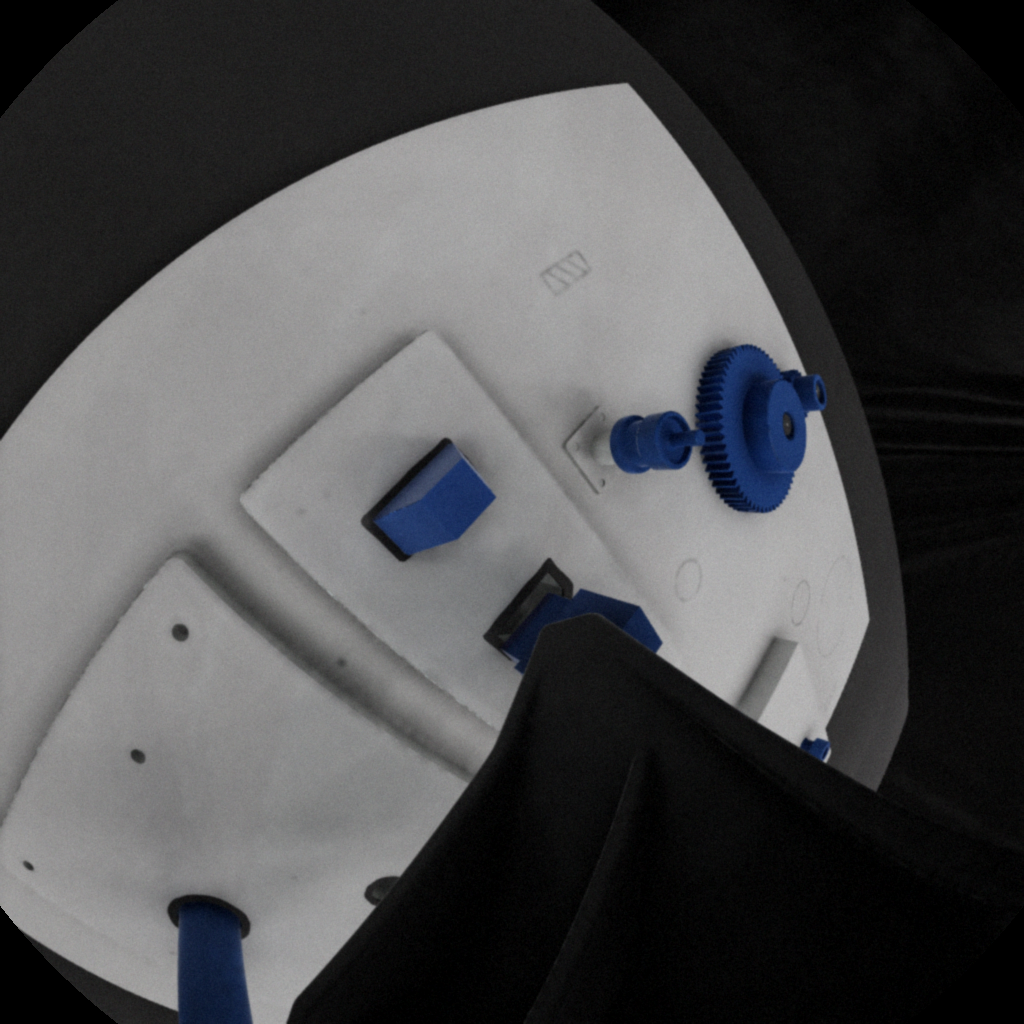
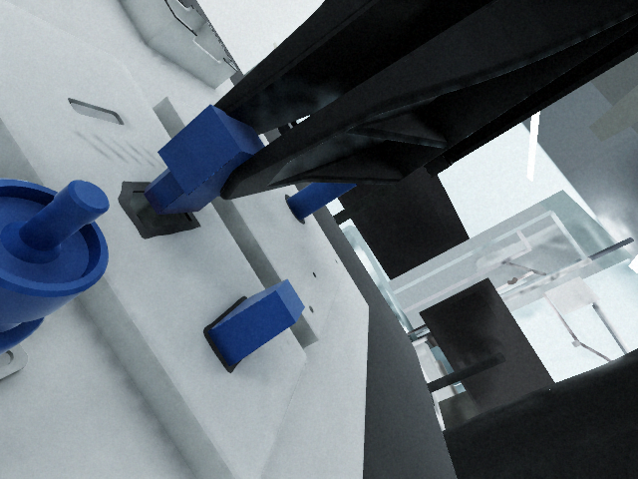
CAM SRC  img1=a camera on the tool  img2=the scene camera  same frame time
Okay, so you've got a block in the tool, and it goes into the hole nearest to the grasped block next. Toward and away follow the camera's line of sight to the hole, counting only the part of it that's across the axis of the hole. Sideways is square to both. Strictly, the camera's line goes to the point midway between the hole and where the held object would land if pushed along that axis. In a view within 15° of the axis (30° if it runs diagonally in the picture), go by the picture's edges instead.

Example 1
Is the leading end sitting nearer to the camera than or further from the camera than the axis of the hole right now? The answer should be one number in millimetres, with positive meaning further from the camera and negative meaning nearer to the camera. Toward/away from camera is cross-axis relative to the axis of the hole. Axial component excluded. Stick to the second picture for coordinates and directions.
+3.1

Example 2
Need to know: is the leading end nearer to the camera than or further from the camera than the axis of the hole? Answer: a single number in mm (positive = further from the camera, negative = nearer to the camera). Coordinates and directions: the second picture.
+3.1

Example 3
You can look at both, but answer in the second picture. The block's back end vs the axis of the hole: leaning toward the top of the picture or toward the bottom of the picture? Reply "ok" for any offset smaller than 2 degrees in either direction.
up

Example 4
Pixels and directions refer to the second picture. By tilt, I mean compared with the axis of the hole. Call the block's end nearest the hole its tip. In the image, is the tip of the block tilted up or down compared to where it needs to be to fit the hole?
down
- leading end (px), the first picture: x=534, y=630
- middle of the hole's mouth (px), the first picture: x=536, y=615
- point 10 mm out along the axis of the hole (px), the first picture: x=561, y=626
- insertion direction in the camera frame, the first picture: [-0.49, -0.04, 0.87]
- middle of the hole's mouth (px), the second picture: x=161, y=207
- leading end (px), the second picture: x=171, y=200
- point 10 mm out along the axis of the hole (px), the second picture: x=190, y=186
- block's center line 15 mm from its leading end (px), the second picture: x=212, y=166
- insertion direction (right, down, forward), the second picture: [-0.84, 0.50, 0.23]
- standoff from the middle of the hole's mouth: 1.7 mm
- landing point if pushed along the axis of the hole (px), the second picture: x=166, y=204
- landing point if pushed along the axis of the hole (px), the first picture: x=530, y=628
